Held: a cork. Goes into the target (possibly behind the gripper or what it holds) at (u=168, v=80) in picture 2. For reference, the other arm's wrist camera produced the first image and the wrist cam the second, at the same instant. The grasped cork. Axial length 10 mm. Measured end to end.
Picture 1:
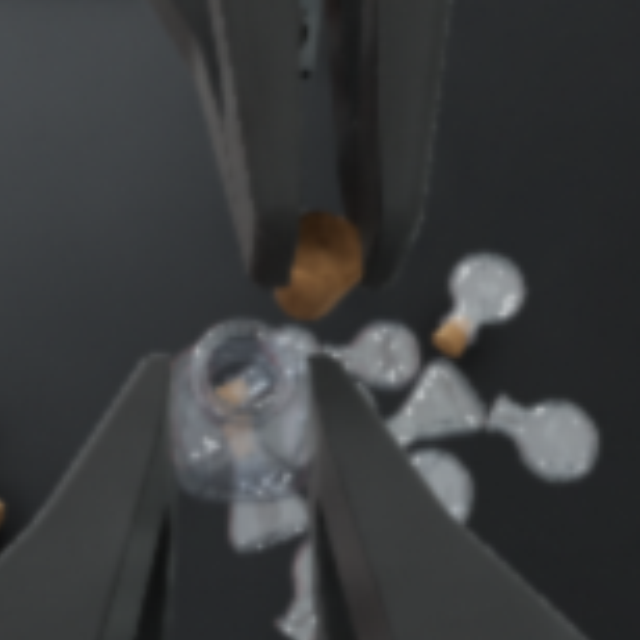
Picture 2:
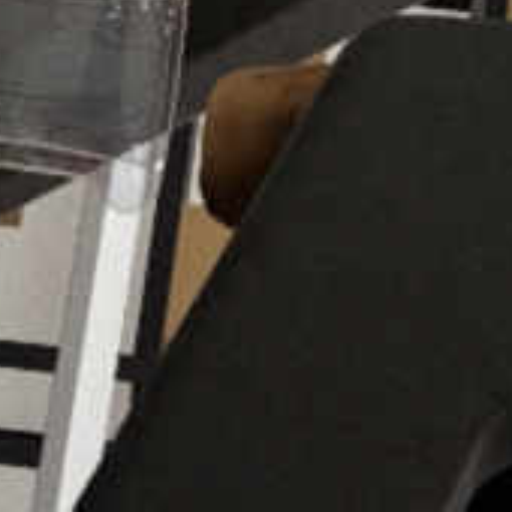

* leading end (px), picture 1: (301,299)
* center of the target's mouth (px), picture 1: (243,366)
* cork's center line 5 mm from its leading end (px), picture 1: (315,271)
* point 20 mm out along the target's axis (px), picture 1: (244,273)
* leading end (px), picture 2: (208,143)
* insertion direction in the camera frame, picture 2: [-0.99, -0.12, -0.01]
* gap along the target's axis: 2 mm
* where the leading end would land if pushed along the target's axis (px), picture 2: (153,137)
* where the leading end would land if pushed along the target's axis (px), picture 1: (300,308)

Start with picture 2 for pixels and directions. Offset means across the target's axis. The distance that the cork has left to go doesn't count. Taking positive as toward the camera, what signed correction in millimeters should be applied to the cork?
-8 mm

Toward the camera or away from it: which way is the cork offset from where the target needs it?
Toward

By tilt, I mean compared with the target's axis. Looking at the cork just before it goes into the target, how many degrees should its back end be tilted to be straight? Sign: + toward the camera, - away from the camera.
-14.0°

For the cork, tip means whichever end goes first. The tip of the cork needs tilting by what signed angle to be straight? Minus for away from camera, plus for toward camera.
+14.0°

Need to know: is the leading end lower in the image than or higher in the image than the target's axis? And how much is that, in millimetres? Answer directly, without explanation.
lower, 2 mm
